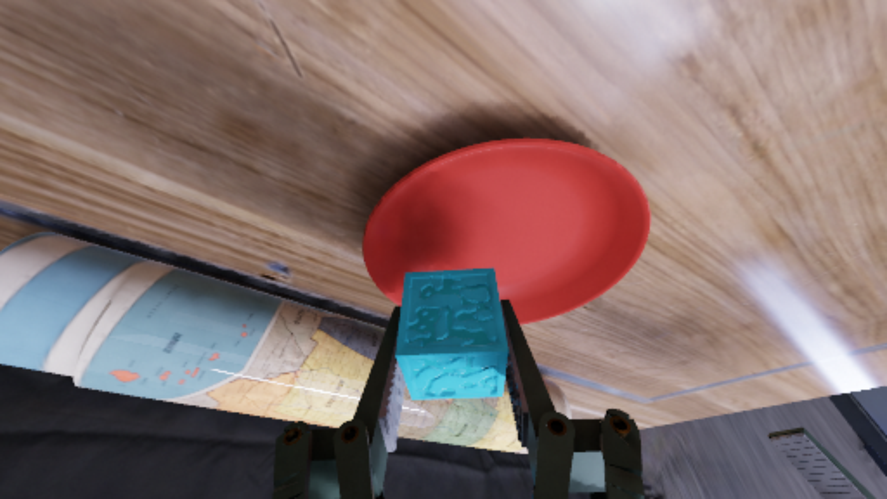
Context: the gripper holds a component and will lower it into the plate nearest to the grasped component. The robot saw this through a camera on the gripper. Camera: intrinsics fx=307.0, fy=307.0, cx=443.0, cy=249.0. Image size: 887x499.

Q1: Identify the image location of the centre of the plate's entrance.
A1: (499, 265)
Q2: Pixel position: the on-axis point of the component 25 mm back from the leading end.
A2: (453, 333)
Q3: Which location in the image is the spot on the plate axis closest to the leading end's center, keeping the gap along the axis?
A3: (503, 290)
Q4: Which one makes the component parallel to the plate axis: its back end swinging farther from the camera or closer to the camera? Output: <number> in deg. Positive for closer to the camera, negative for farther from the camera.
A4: -5.7
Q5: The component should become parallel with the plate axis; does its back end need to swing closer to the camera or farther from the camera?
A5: farther
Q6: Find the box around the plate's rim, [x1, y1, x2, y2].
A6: [367, 146, 646, 326]
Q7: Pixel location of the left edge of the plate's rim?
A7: (372, 275)
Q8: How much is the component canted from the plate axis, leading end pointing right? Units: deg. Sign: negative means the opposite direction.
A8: -0.9
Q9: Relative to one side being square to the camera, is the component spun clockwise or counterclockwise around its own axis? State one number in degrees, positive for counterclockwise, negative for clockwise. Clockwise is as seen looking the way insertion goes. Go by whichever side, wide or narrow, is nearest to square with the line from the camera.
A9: +2.3
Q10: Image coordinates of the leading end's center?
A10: (452, 297)
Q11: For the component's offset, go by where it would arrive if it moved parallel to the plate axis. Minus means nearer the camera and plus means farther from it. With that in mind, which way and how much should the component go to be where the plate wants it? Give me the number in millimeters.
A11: -4 mm
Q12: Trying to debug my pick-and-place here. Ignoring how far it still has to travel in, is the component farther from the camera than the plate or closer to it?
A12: Farther
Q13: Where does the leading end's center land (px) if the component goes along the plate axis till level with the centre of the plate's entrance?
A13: (451, 273)
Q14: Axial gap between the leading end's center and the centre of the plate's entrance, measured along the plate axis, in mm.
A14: 19 mm
